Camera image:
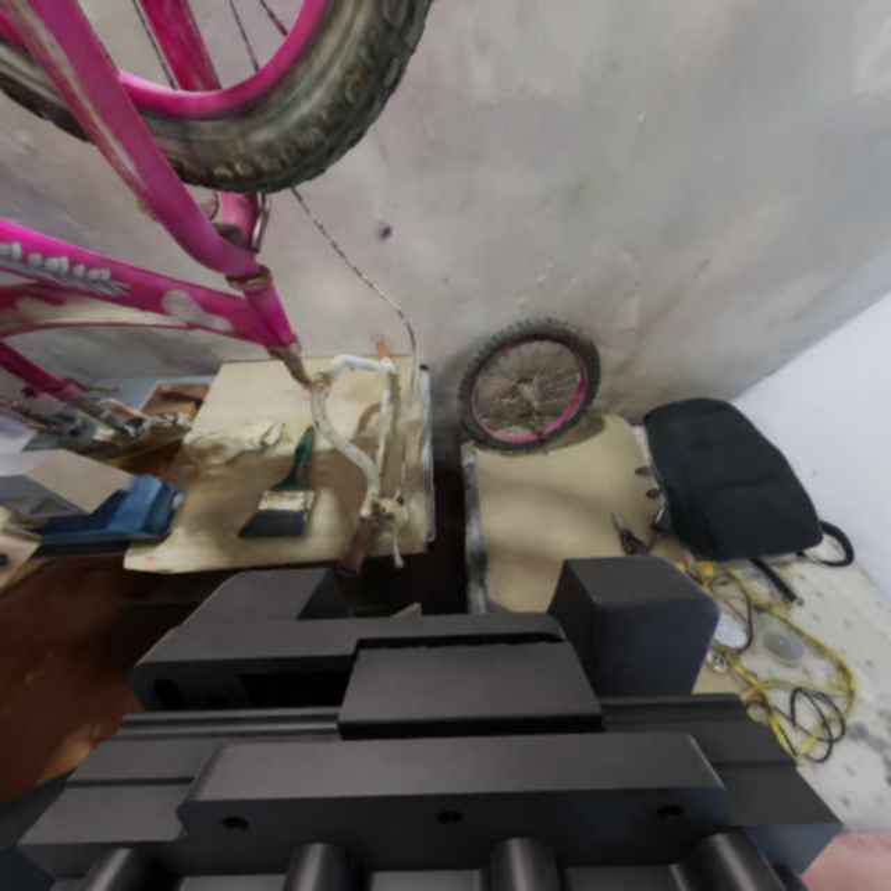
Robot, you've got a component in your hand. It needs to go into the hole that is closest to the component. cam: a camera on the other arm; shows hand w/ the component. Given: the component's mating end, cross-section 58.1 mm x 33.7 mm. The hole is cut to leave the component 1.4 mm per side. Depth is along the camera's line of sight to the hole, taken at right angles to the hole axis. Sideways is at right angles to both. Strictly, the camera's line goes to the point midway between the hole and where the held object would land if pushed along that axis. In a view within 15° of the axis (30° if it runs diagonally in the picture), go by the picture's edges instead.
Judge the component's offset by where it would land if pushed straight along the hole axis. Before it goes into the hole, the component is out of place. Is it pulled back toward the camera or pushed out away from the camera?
Pulled back
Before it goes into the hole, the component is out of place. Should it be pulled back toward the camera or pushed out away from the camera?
Pushed out
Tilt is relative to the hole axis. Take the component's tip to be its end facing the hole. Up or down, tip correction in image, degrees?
Down 6.7°
